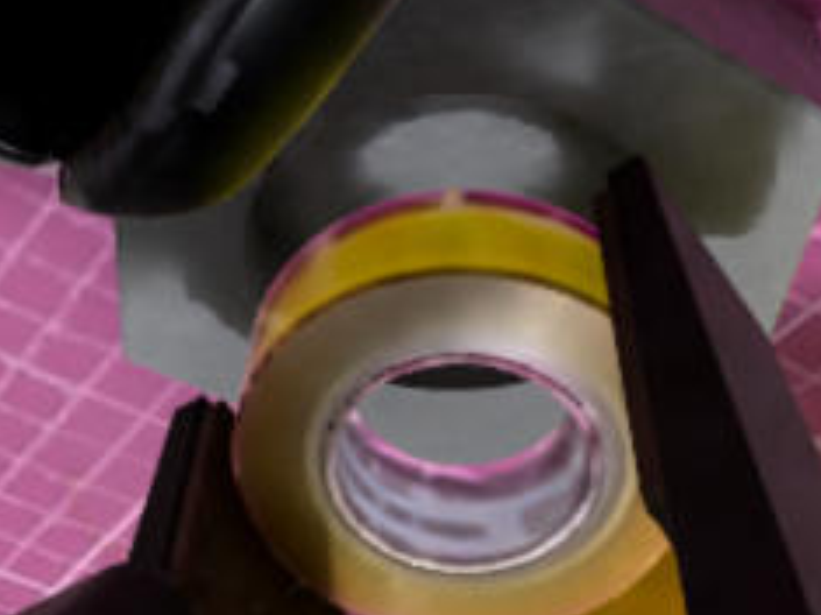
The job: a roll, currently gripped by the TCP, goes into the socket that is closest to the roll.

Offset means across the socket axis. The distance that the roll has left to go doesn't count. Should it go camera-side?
Yes.
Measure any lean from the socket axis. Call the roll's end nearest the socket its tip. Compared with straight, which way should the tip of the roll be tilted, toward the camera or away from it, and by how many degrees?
Toward the camera, 15°
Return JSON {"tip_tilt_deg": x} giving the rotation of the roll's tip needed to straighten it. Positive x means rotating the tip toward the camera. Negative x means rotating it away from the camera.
{"tip_tilt_deg": 15}
